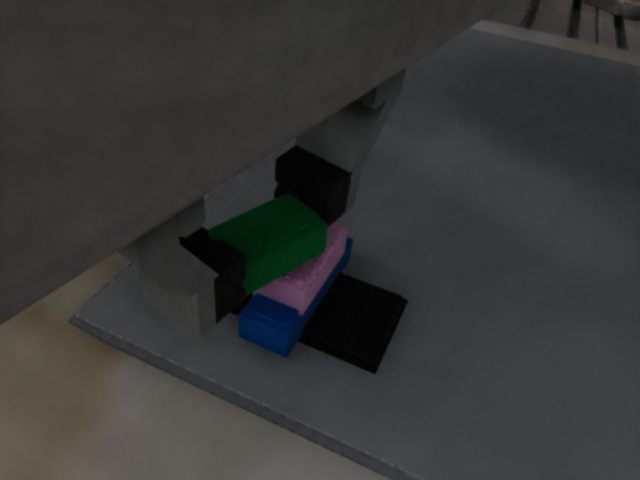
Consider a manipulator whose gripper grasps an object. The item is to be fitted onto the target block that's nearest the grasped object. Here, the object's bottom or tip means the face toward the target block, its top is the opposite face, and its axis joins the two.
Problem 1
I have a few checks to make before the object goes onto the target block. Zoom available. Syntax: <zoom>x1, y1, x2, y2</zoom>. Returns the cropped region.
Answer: <zoom>50, 100, 430, 480</zoom>
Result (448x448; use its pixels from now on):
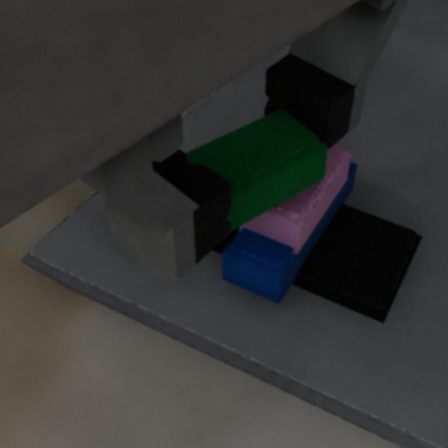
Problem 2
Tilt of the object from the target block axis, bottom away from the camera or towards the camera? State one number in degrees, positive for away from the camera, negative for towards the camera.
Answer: 3
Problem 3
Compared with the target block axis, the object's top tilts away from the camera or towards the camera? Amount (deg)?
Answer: Towards, 3°
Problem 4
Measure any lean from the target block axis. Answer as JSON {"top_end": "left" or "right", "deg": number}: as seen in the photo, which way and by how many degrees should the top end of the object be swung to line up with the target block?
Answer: {"top_end": "right", "deg": 2}
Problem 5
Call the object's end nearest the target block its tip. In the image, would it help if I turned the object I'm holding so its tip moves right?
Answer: No
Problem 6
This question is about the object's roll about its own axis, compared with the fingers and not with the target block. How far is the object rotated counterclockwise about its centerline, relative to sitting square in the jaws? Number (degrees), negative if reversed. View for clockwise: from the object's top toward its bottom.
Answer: -12
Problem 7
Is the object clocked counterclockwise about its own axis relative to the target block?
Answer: No
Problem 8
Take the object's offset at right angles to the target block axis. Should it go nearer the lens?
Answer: No
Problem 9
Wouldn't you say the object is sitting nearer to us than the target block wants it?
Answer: Yes
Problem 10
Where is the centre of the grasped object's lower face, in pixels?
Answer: [247, 188]
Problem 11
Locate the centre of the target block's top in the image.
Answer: [299, 170]
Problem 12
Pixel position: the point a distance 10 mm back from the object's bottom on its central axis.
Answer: [247, 154]
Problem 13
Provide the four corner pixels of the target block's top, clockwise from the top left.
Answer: [300, 131], [348, 147], [298, 216], [245, 195]
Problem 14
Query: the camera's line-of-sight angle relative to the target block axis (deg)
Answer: 50°
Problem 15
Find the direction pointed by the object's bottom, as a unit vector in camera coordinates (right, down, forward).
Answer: [-0.07, 0.74, 0.67]
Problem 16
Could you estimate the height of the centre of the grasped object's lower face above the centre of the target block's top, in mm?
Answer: 6.6 mm
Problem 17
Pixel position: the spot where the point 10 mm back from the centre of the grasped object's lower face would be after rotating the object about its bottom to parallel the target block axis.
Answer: [248, 153]
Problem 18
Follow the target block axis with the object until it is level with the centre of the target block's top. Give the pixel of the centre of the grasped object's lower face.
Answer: [247, 210]
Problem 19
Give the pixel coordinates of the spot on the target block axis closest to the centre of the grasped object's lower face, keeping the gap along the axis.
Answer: [301, 149]
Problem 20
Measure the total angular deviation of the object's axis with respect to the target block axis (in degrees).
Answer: 4°
